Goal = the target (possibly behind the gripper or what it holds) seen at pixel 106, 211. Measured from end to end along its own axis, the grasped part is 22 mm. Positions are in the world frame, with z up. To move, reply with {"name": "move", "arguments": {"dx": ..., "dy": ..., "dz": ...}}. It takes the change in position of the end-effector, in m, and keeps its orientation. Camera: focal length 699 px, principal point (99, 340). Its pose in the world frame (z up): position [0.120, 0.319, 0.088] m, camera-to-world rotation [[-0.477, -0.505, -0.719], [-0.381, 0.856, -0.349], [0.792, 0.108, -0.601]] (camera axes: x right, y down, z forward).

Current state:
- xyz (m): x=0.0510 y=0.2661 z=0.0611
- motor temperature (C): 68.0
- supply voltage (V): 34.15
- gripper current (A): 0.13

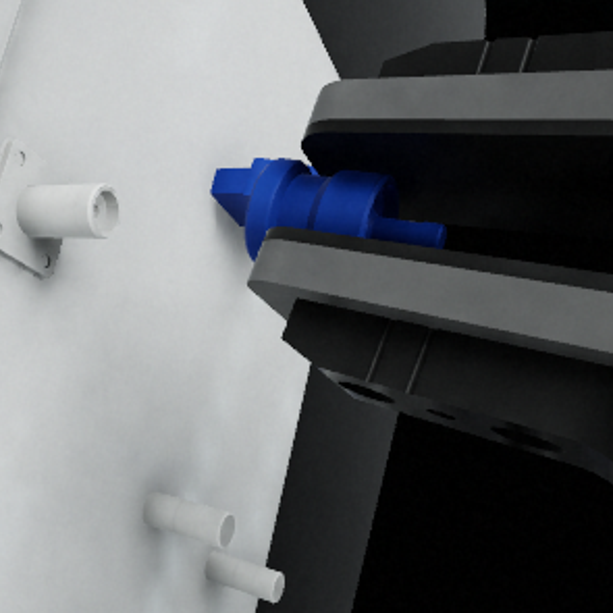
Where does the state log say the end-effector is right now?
x=0.0510 y=0.2661 z=0.0611

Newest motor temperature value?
68.0 C

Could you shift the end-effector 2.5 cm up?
{"name": "move", "arguments": {"dx": 0.0000, "dy": 0.0000, "dz": 0.0250}}

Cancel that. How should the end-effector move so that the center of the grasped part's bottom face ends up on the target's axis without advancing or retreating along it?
{"name": "move", "arguments": {"dx": 0.0018, "dy": 0.0011, "dz": 0.0000}}
